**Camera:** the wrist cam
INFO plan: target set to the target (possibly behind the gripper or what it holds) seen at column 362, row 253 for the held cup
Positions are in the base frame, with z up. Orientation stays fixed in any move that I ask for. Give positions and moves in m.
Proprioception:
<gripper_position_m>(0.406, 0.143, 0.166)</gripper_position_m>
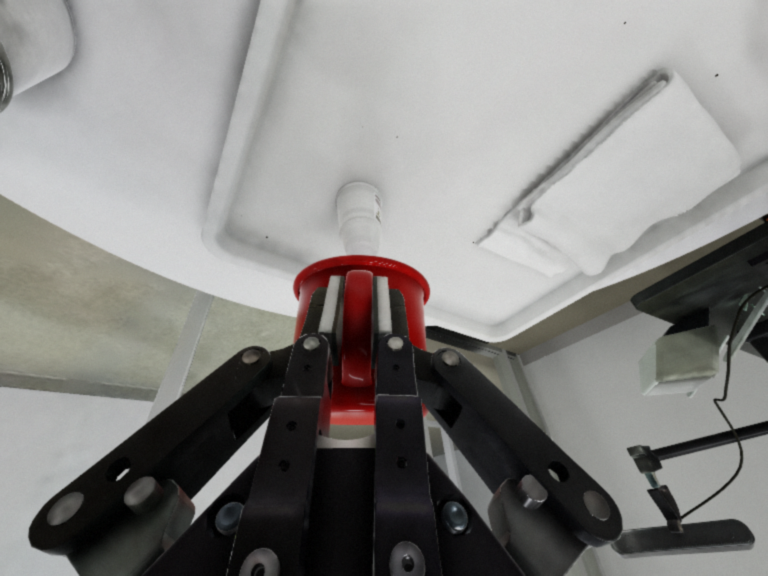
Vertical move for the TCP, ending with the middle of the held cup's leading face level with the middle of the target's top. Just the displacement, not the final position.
(0.000, 0.000, -0.050)
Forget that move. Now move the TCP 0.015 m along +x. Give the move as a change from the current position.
(0.015, 0.000, 0.000)
